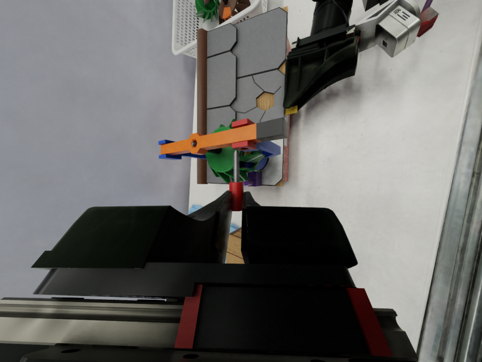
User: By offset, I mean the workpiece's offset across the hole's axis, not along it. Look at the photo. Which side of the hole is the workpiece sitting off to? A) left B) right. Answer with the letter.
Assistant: A

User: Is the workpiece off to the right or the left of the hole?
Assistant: It's off to the left.

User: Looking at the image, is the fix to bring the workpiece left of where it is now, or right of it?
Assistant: The fix is to bring it right.
